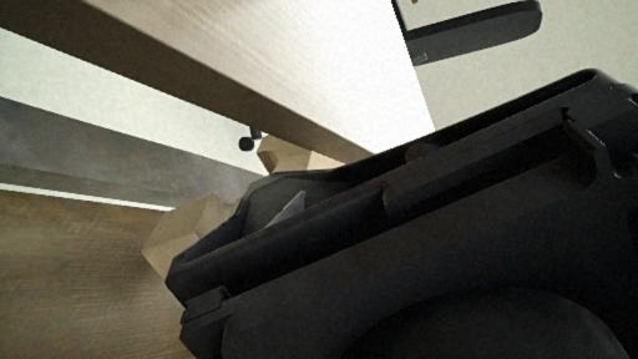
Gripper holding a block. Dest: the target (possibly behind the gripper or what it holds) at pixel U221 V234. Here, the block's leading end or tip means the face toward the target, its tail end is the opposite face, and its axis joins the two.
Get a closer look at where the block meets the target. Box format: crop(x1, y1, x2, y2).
crop(80, 99, 340, 359)
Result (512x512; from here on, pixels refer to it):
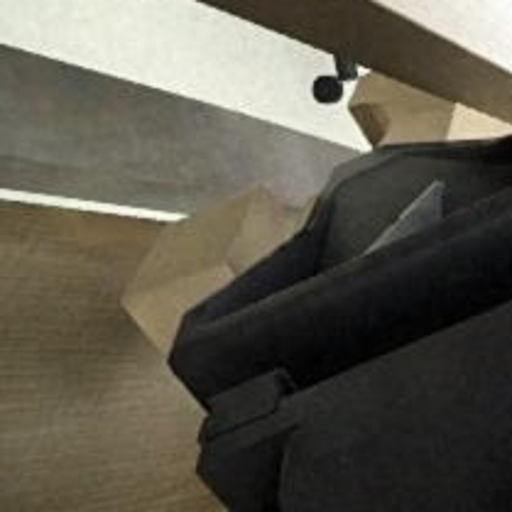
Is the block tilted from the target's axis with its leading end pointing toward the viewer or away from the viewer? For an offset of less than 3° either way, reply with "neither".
neither
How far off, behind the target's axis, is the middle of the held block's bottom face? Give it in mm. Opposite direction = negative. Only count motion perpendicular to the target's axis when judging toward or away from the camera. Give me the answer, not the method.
-17.0
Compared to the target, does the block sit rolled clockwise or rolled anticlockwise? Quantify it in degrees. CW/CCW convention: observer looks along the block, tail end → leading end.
0°
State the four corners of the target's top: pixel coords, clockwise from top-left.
x=264, y=180, x=327, y=269, x=295, y=357, x=223, y=263
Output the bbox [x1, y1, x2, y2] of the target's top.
[223, 180, 327, 357]
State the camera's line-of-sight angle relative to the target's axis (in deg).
59
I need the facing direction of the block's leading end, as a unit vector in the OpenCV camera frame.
[-0.88, 0.32, 0.34]
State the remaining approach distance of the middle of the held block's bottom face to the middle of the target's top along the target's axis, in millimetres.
33.3 mm
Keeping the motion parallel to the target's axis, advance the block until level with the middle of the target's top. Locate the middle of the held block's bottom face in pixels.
x=230, y=256
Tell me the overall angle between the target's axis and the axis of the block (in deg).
1
